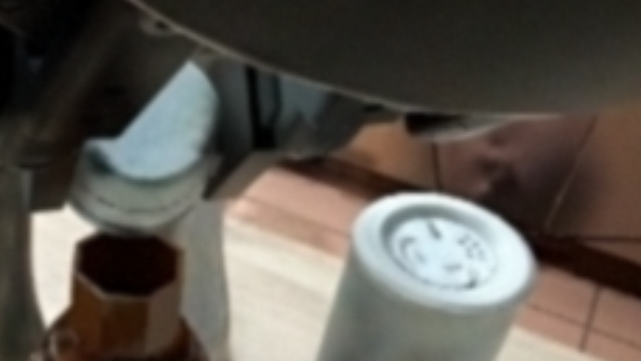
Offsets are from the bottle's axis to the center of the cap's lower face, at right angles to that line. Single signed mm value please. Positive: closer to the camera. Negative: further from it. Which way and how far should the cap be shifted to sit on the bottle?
4.3
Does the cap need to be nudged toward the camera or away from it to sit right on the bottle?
Toward it
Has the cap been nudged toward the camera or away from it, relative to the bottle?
Away from it
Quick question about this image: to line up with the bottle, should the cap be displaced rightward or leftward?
It should be displaced rightward.
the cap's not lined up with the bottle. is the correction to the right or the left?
to the right
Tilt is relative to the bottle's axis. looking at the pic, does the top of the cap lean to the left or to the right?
right
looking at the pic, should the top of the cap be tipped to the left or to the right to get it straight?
left
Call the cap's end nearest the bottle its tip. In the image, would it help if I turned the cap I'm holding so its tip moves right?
Yes
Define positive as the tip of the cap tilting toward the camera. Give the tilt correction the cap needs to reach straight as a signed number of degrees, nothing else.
26.5
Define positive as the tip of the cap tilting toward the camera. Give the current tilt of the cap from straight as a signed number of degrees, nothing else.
-26.5
